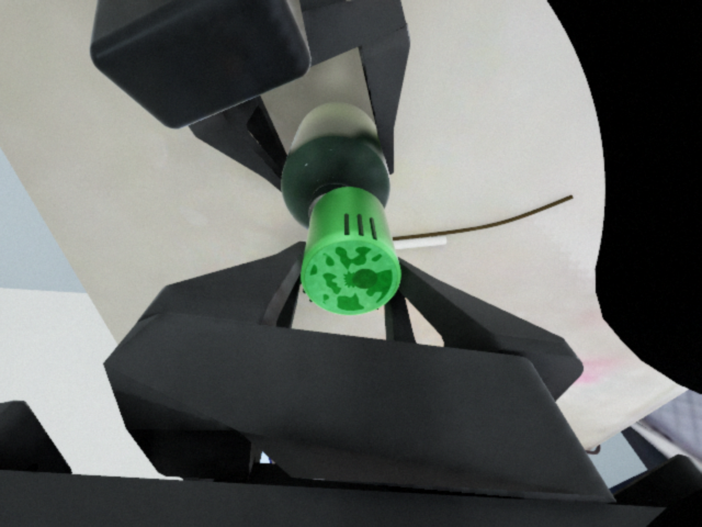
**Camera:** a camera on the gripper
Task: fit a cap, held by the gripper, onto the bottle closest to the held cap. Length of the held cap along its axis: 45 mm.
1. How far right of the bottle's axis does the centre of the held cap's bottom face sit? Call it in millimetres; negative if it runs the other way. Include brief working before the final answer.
Leading end at (348, 222), bottle at (334, 217)
Gap along the axis ≈ 2.6 mm
Pushed straight on, it lands at (348, 220)
Its miss has a component of 13.9 px right
Scale that way ≈ 2.05 px/mm
Offset = 13.9 / 2.05 = 6.8 mm
Final answer: +6.8
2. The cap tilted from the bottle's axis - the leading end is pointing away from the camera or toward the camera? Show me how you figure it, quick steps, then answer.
If it were straight, the cap would be seen about 32° from end-on
It's seen about 27° from end-on
Its rear end leans 32 - 27 = 5° toward the camera, so its leading end points away from the camera
Final answer: away
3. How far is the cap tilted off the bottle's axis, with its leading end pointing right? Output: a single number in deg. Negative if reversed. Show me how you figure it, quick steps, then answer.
Leading end at (348, 222)
30 mm back along its center line: (350, 257)
If it were straight, that would be at (349, 262)
The difference has a component of 0.7 px right
At about 2.46 px/mm, that's 0.7 / 2.46 = 0.3 mm
Its rear end leans asin(0.3 / 30) = 1° that way, so its leading end points left
Final answer: -1
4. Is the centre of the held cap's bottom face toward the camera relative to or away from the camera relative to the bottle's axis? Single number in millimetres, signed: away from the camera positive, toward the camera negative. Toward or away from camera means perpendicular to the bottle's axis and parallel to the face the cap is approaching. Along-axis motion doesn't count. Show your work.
Leading end at (348, 222), bottle at (334, 217)
Gap along the axis ≈ 2.6 mm
Pushed straight on, it lands at (348, 220)
Its miss has a component of 2.7 px away from the camera
Scale that way ≈ 1.77 px/mm
Offset = 2.7 / 1.77 = 1.5 mm
Final answer: +1.5
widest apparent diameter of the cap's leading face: 76 px
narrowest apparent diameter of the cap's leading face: 68 px
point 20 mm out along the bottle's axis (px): (333, 240)
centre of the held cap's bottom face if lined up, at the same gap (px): (334, 219)
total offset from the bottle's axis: 7.0 mm
